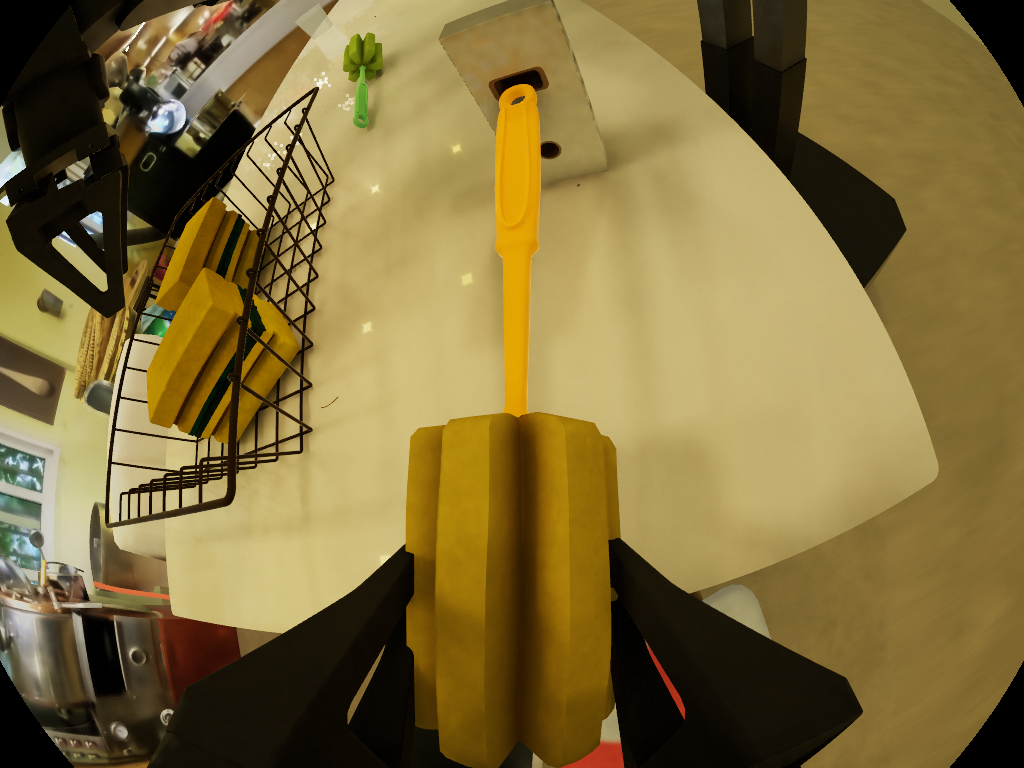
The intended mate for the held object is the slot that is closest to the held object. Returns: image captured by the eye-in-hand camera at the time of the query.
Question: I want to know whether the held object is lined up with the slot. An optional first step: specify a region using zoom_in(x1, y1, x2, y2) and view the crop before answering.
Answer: zoom_in(450, 30, 600, 180)
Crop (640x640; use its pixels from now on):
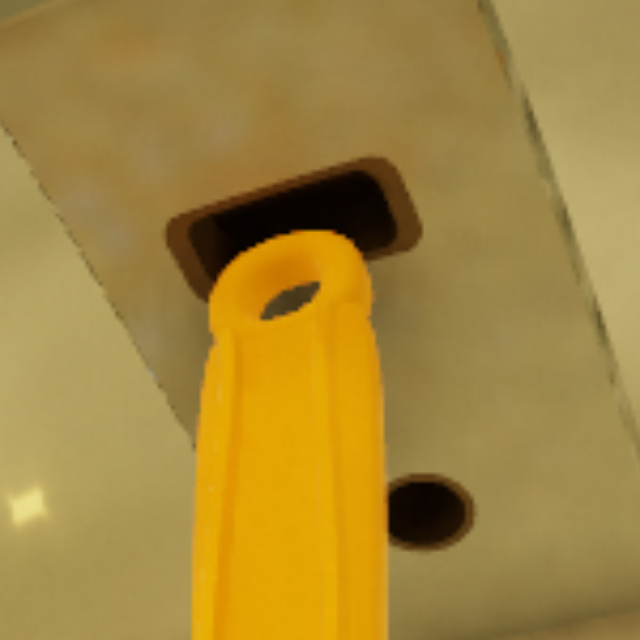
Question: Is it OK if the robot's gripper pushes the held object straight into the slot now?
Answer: No. Move the held object 2.0 mm towards the camera. Then slide it straight in.
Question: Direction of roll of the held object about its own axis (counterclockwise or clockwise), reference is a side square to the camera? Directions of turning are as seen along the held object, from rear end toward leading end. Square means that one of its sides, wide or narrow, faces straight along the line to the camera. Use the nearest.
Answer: Counterclockwise
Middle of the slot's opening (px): [292, 231]
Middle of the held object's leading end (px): [290, 251]
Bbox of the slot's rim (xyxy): [189, 170, 396, 291]
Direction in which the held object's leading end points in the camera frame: [0.01, -0.95, 0.31]
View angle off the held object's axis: 30°
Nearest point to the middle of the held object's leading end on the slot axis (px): [292, 237]
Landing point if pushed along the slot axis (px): [290, 245]
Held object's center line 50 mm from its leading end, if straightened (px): [284, 497]
